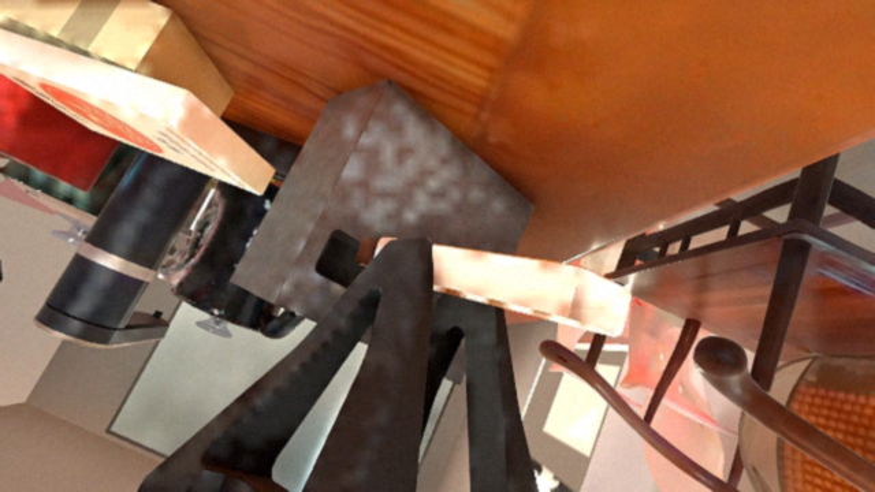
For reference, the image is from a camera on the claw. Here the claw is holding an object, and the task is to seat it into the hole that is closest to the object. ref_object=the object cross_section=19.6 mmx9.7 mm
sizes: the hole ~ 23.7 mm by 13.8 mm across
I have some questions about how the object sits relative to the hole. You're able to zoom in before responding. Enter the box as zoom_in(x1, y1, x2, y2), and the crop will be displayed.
zoom_in(280, 40, 680, 440)
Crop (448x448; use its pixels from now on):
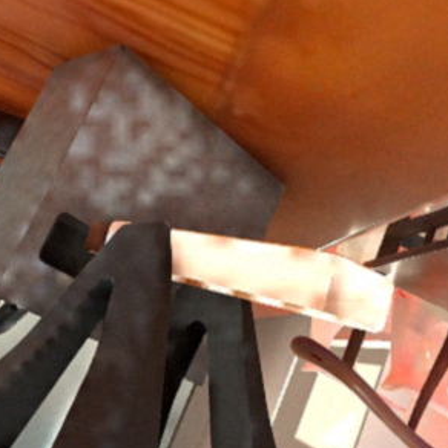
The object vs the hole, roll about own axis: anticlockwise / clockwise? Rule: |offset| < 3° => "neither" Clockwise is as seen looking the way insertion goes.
Anticlockwise
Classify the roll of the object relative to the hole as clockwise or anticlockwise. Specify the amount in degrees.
10° anticlockwise
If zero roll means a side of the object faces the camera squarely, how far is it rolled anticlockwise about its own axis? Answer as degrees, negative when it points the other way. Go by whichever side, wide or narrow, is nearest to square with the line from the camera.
-6
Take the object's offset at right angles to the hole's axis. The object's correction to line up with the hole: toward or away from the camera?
Toward
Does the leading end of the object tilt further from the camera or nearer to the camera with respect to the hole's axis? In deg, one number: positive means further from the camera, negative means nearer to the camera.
-1
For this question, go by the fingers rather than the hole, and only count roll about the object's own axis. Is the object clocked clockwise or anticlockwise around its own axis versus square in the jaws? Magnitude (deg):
11° anticlockwise
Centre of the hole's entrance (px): [85, 254]
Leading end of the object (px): [114, 244]
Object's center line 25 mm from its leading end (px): [175, 256]
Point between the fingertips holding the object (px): [185, 245]
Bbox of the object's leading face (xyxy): [81, 222, 145, 268]
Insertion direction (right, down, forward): [-0.61, -0.09, 0.78]
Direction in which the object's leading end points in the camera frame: [-0.63, -0.09, 0.77]
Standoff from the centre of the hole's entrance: 3.9 mm
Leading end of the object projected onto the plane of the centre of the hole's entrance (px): [106, 242]
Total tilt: 1°
